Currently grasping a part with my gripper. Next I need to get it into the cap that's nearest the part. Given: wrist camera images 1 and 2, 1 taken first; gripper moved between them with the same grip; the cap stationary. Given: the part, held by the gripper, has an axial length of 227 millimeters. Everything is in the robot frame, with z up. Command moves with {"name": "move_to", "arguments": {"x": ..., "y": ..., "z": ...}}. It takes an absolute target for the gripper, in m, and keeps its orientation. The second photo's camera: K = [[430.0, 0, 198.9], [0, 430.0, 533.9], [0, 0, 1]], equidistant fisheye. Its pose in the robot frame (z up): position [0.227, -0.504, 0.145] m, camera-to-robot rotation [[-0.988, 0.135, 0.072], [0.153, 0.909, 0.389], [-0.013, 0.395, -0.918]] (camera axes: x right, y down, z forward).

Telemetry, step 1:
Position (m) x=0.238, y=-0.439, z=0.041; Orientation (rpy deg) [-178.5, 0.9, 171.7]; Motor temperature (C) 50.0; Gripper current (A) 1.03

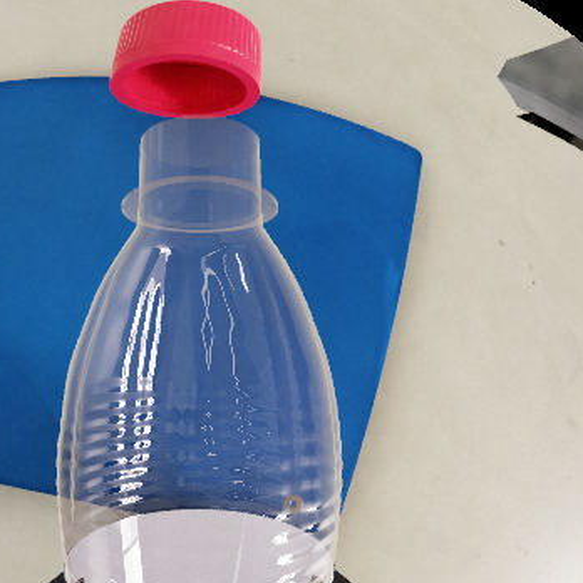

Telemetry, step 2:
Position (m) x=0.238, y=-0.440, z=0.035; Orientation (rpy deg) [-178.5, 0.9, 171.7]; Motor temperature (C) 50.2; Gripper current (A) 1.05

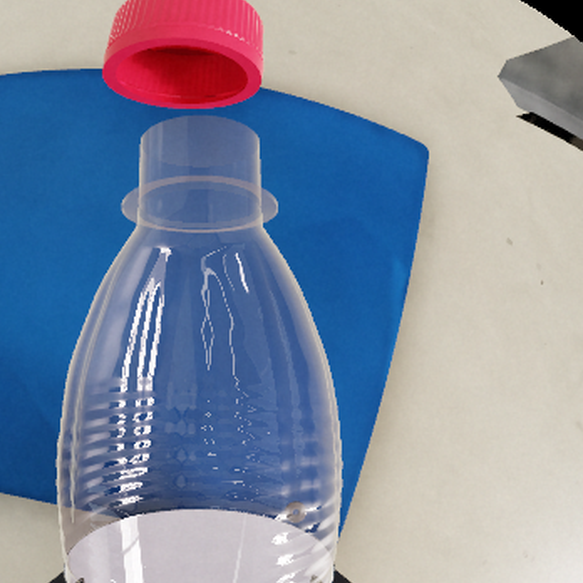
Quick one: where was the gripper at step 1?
x=0.238, y=-0.439, z=0.041
